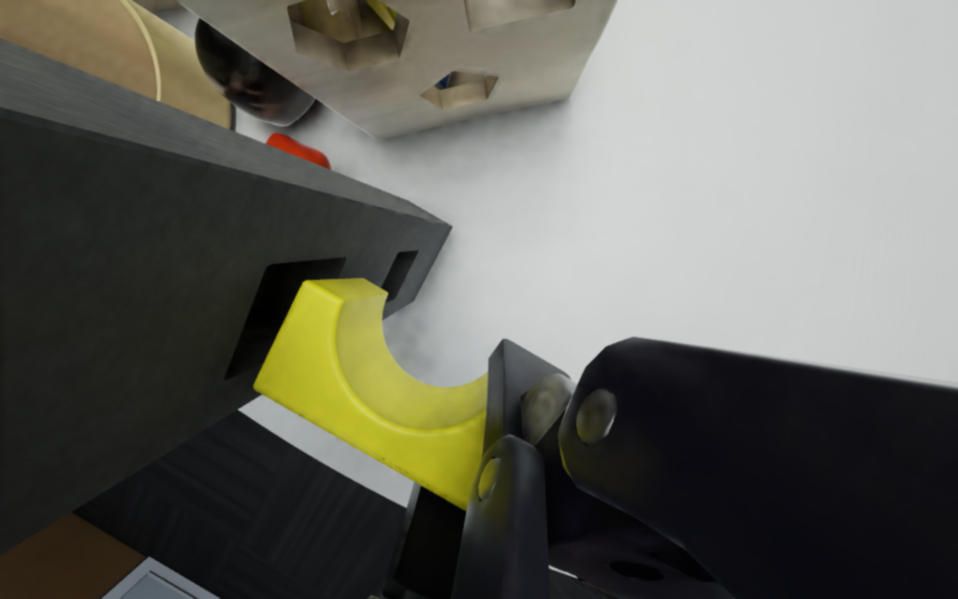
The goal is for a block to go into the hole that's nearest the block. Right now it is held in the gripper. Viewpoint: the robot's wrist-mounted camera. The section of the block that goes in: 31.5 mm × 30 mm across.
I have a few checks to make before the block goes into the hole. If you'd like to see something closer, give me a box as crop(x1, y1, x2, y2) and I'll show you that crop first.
crop(160, 120, 570, 530)
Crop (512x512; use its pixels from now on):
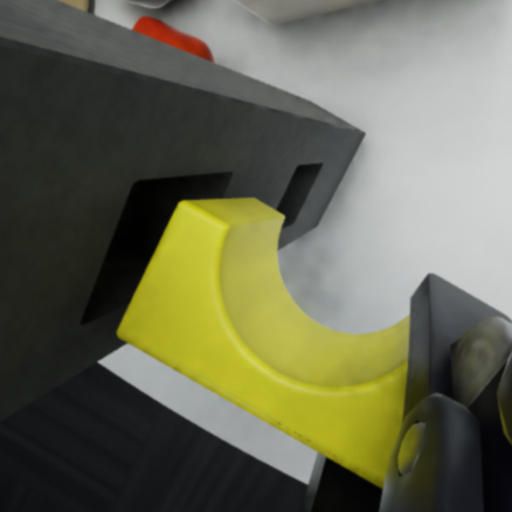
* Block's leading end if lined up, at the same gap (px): [193, 253]
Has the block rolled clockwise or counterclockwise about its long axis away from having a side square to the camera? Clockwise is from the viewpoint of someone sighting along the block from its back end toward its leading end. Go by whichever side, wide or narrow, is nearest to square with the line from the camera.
Counterclockwise
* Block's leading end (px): [193, 255]
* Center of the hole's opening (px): [168, 239]
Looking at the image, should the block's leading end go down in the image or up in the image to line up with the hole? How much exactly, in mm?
Up, 0.3 mm
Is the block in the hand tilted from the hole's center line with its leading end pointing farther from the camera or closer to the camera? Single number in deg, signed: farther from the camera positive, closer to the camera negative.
1
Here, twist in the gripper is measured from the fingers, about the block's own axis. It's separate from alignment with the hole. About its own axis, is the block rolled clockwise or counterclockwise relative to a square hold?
Clockwise
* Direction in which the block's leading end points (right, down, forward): [-0.87, -0.49, 0.01]
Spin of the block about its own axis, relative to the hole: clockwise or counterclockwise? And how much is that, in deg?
Clockwise, 6°
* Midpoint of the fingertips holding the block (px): [415, 360]
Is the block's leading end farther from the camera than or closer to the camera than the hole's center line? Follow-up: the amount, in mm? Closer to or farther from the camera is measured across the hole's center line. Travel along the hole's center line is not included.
Farther, 0.4 mm
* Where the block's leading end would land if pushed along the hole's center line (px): [167, 240]
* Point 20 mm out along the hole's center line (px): [247, 284]
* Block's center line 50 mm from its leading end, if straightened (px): [391, 369]
